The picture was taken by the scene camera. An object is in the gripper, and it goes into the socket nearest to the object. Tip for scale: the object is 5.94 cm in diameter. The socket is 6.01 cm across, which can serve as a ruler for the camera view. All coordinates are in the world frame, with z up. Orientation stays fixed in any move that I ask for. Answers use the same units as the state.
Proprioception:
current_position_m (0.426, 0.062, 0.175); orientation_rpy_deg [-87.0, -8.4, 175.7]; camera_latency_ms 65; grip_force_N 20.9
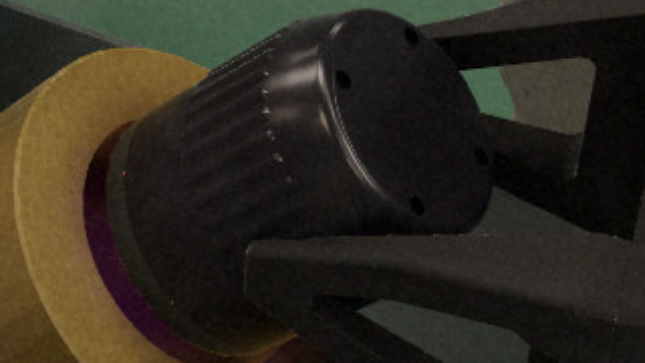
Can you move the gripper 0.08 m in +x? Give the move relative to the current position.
(0.080, 0.000, 0.000)
